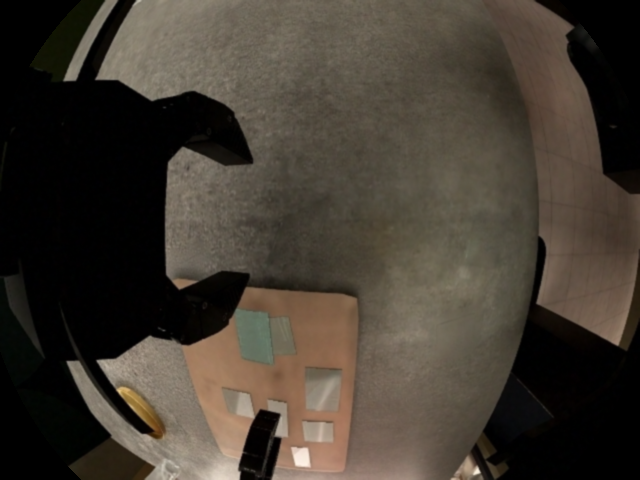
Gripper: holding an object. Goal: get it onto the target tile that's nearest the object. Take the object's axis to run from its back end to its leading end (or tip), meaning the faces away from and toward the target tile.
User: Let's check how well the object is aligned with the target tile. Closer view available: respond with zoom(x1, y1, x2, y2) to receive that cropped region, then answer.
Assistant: zoom(220, 370, 320, 470)
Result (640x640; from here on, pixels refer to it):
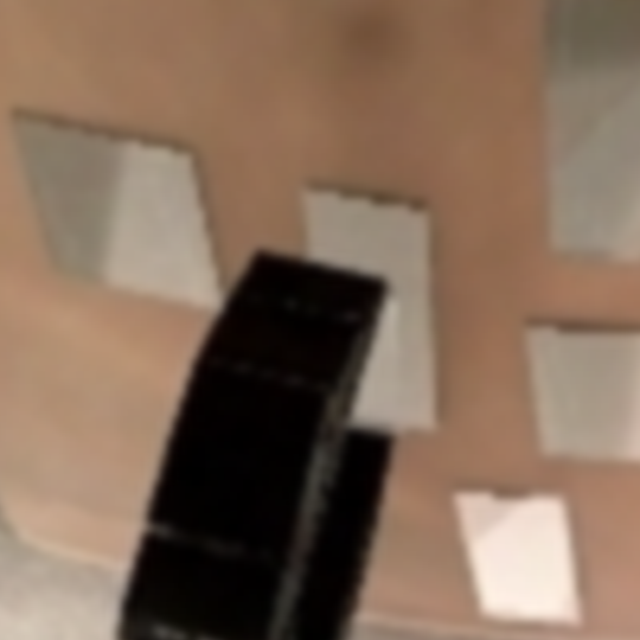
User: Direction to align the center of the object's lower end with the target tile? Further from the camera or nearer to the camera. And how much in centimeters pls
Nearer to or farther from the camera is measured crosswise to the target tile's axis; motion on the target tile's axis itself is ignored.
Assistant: Can't tell exactly from this view: probably between 0.70 cm nearer and 0.50 cm further. A closer look or another angle would help.
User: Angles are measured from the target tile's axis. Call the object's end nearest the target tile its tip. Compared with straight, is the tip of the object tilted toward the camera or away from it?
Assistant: The tip is tilted 12° toward the camera.
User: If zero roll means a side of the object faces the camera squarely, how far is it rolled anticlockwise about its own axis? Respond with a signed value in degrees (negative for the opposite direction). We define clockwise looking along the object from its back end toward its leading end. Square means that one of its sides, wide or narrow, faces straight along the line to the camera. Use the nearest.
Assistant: 8
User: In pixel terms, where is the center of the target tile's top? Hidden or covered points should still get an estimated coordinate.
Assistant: (373, 320)
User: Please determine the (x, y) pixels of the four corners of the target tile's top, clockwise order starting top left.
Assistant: (301, 186), (429, 209), (437, 433), (325, 412)
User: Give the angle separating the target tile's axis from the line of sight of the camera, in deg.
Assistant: 52
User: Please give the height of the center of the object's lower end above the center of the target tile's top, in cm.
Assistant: 1.24
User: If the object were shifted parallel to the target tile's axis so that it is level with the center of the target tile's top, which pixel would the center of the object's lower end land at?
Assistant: (355, 314)
